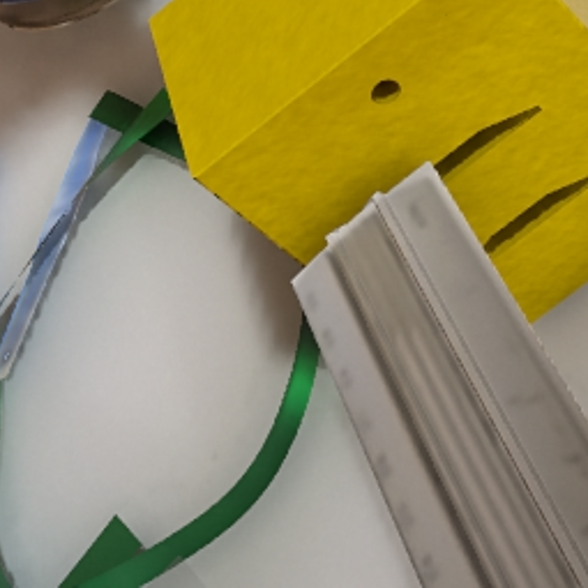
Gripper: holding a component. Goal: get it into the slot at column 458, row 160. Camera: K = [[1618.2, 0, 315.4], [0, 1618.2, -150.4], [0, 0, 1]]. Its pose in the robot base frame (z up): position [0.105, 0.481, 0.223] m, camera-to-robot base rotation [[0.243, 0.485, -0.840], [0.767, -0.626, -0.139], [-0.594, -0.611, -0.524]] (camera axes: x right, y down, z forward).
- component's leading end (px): (357, 219)
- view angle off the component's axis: 40°
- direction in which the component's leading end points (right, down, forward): [-0.28, -0.39, 0.88]
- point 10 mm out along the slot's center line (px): (477, 197)
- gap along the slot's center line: 5.5 mm
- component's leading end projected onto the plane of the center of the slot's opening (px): (348, 197)

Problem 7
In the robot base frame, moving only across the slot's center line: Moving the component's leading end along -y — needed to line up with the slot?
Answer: no

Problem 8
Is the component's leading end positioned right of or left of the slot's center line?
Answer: left

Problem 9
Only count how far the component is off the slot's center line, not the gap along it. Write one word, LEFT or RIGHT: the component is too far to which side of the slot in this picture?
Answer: LEFT

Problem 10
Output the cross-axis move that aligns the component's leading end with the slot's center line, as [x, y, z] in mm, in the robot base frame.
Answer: [0.0, 18.5, -8.8]

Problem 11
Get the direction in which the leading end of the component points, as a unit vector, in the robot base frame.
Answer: [-0.99, -0.09, -0.06]

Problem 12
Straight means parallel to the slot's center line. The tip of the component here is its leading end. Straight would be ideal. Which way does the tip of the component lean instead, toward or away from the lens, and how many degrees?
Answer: Away from the lens, 5°

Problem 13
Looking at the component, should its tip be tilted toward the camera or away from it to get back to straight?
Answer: toward
